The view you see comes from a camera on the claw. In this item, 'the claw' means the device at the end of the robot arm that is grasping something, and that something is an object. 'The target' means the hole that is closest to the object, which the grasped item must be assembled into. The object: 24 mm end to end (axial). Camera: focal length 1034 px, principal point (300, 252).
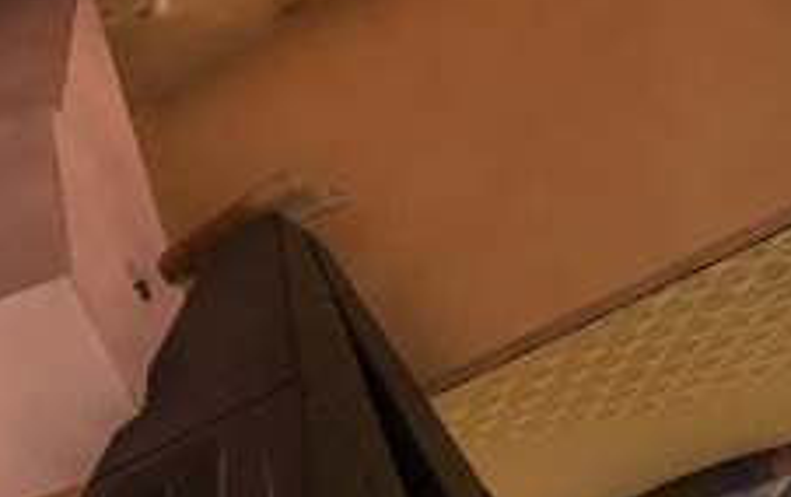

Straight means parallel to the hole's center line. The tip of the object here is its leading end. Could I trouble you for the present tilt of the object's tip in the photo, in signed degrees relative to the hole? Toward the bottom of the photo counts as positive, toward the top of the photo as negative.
+6°
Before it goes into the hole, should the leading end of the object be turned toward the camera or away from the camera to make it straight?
toward
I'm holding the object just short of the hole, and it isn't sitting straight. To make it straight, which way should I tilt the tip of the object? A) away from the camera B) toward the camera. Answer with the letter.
B
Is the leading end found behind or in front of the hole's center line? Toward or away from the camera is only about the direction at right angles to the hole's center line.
behind
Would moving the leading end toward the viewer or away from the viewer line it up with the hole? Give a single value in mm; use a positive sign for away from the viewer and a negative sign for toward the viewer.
-7.1
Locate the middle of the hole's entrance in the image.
(136, 278)
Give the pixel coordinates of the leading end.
(163, 272)
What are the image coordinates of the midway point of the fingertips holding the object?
(274, 236)
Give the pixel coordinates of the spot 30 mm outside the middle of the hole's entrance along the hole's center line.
(386, 188)
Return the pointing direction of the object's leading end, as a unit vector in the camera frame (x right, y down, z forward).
[-0.87, 0.43, 0.23]
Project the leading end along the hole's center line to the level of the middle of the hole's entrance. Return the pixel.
(151, 276)
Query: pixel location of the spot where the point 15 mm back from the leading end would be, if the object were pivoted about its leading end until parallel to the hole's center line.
(279, 230)
